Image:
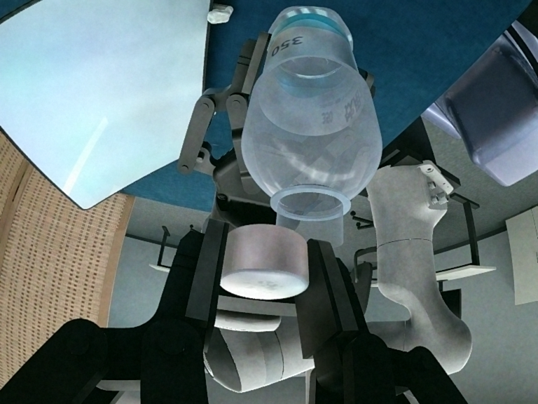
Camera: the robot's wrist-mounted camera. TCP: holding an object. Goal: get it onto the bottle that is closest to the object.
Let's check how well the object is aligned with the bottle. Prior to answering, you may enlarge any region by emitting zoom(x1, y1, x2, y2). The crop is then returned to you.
zoom(120, 80, 420, 380)
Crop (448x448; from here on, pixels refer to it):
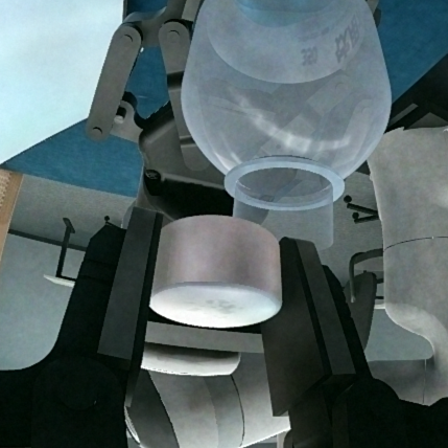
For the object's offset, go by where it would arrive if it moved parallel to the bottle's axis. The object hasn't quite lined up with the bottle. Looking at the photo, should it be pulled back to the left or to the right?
It should be pulled back to the right.
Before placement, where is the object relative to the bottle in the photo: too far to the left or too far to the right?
It's too far to the left.
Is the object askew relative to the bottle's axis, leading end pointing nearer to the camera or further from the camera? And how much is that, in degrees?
15.7° further
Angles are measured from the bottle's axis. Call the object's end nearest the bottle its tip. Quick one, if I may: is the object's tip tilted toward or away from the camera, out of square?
Away
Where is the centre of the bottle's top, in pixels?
[284, 190]
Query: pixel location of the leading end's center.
[216, 250]
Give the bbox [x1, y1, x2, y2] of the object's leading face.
[153, 214, 279, 276]
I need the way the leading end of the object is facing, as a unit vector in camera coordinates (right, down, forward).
[0.04, -0.77, 0.64]
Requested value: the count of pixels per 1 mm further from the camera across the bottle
1.6
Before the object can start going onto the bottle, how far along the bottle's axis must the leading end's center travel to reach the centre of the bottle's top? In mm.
17.2 mm
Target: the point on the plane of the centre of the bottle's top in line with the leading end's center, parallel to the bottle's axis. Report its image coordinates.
[223, 184]
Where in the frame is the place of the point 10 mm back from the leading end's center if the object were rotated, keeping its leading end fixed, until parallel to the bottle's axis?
[211, 291]
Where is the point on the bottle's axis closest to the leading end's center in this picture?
[280, 256]
